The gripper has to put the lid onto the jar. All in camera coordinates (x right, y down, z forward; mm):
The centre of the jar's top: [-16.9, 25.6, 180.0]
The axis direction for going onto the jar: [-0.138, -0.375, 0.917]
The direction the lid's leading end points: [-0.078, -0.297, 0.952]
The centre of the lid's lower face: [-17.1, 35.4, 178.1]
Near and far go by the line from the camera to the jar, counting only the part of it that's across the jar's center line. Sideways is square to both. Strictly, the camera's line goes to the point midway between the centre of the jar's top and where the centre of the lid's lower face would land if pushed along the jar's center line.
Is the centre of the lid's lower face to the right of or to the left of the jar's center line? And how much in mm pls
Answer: 1 mm left

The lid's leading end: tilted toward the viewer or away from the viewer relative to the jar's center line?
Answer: Away

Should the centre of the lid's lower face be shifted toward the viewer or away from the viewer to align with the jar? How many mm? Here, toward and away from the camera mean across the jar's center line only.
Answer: 8 mm toward

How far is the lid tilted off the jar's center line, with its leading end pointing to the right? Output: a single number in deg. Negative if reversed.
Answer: +3
